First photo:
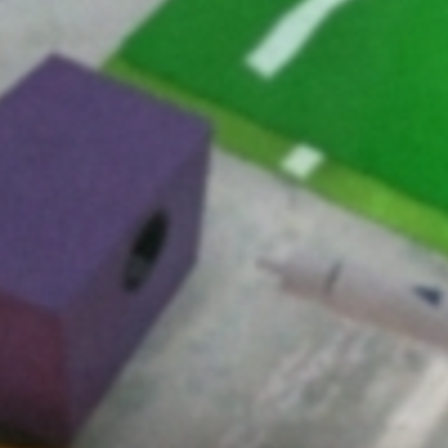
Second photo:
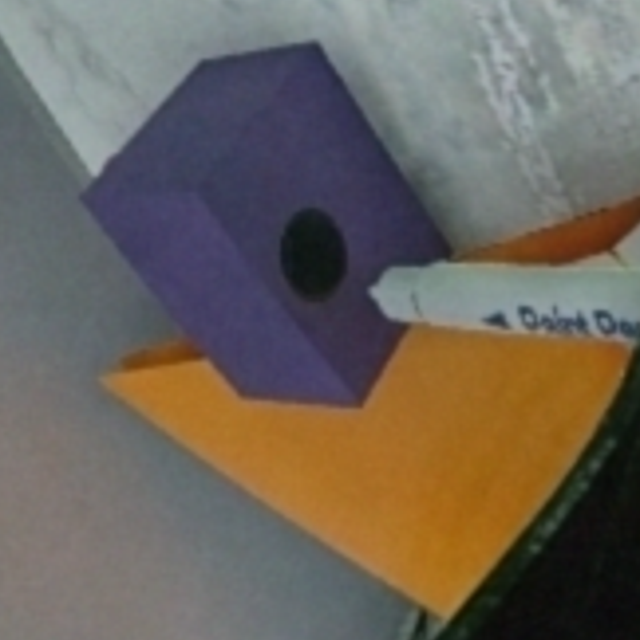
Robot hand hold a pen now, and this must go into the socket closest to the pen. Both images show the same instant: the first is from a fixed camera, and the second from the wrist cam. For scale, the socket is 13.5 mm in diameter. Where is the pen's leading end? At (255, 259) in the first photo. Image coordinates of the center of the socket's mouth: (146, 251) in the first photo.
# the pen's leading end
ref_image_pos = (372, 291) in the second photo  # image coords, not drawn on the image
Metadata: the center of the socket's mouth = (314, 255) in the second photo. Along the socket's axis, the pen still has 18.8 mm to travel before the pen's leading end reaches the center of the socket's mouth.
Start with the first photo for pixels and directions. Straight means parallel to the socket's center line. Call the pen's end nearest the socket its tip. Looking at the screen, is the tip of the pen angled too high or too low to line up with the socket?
Too low

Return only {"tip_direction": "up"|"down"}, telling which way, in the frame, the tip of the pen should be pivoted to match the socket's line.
{"tip_direction": "up"}

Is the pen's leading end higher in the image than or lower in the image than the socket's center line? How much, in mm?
6 mm higher

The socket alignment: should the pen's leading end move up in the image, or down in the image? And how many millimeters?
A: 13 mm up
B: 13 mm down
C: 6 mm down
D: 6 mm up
C

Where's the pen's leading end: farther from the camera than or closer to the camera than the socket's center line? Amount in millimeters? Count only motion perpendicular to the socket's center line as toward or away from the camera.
6 mm closer

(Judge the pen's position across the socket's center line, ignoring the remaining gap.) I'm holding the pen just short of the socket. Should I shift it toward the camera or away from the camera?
I should shift it away from the camera.
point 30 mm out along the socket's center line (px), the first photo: (308, 319)
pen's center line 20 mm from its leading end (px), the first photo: (372, 296)
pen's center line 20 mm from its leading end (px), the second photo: (467, 298)
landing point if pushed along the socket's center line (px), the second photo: (288, 290)
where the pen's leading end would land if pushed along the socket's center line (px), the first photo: (149, 214)
